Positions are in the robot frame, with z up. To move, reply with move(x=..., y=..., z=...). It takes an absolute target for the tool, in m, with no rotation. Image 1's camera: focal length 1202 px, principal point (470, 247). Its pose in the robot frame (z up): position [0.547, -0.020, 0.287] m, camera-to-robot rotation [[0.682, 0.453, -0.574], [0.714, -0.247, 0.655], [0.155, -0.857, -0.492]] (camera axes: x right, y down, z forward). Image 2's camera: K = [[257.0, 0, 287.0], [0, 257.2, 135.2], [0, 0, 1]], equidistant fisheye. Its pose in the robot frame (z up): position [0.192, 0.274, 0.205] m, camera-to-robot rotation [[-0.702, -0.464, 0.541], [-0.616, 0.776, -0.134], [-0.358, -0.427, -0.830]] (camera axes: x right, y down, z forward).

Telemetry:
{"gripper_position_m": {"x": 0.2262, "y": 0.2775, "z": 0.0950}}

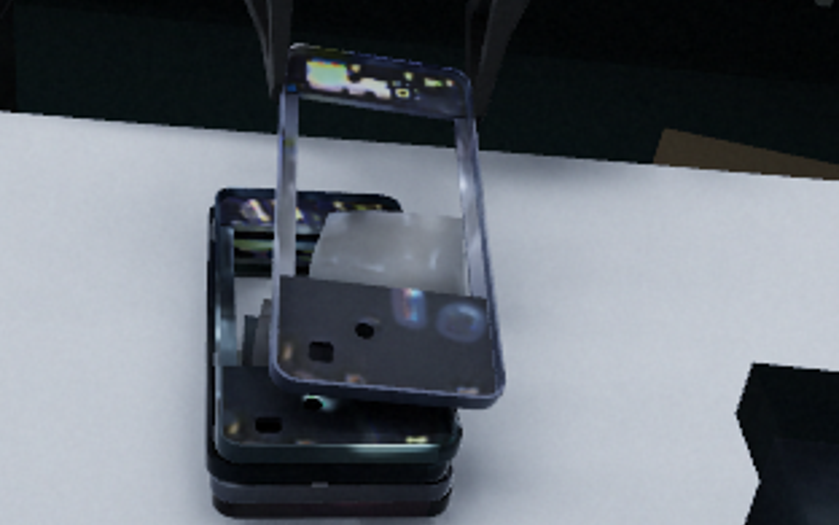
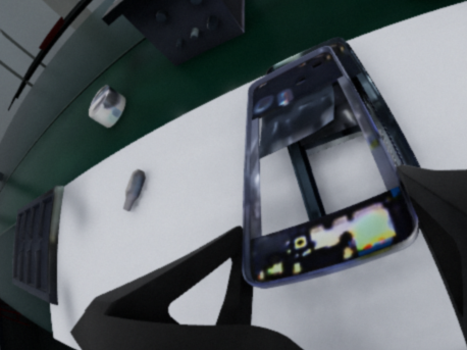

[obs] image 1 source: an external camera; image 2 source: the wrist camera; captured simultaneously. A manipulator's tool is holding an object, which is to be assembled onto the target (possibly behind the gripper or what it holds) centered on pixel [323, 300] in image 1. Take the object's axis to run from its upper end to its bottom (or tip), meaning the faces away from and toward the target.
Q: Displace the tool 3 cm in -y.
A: move(x=0.2262, y=0.2475, z=0.0950)
